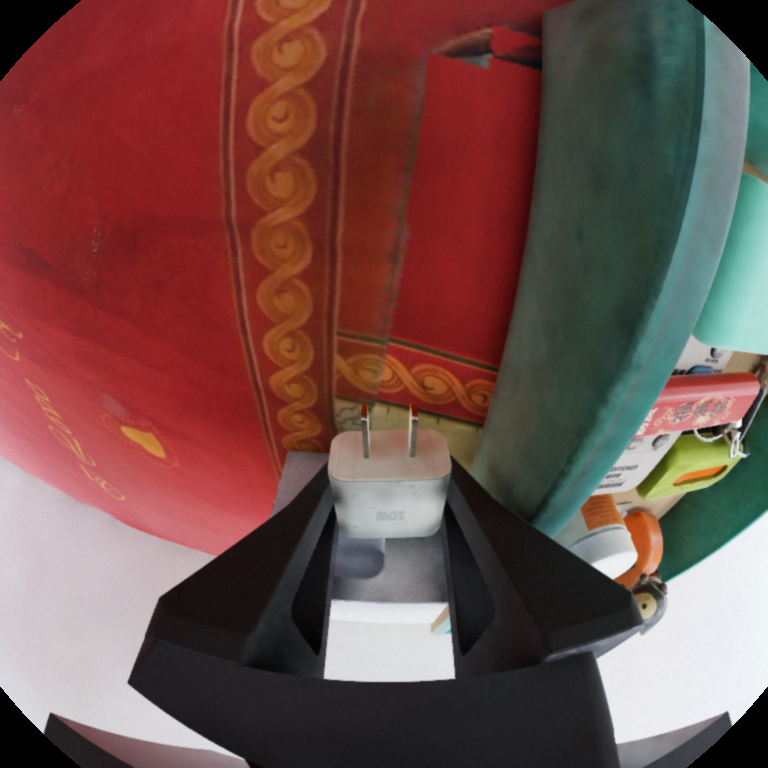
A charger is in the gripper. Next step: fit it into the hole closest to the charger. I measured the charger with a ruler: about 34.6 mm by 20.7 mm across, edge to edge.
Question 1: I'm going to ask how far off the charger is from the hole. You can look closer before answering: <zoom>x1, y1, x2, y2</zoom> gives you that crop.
<zoom>240, 350, 550, 660</zoom>
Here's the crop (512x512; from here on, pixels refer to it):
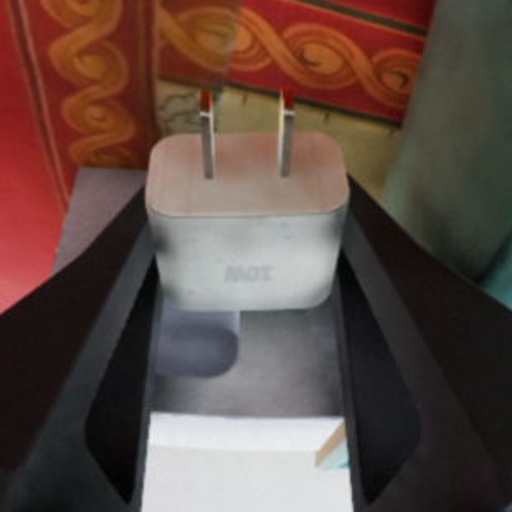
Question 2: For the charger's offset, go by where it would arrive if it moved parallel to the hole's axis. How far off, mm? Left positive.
-21.3 mm
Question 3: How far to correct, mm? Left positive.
21.3 mm
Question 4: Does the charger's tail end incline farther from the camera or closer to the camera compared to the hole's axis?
farther
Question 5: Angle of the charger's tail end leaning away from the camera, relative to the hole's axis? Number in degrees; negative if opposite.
9
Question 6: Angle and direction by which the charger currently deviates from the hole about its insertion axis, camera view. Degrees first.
3° counterclockwise
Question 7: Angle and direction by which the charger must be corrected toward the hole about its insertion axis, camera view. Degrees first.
3° clockwise
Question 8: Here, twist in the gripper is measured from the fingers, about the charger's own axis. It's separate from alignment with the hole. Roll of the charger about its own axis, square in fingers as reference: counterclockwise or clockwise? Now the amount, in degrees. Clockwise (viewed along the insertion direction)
1 degree counterclockwise
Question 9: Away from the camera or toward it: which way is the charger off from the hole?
away
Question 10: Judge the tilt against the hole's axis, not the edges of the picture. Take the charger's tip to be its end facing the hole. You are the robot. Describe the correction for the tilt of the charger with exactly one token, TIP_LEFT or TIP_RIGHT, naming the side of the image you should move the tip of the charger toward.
TIP_RIGHT
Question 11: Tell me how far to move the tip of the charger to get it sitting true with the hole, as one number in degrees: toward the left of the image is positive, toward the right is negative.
-2°
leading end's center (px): (246, 271)
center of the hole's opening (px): (154, 326)
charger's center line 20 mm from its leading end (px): (246, 209)
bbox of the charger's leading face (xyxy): [163, 232, 330, 313]
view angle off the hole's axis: 22 degrees
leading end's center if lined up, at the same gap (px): (150, 317)
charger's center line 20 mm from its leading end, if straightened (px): (245, 223)
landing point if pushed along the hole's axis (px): (246, 282)
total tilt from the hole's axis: 9 degrees
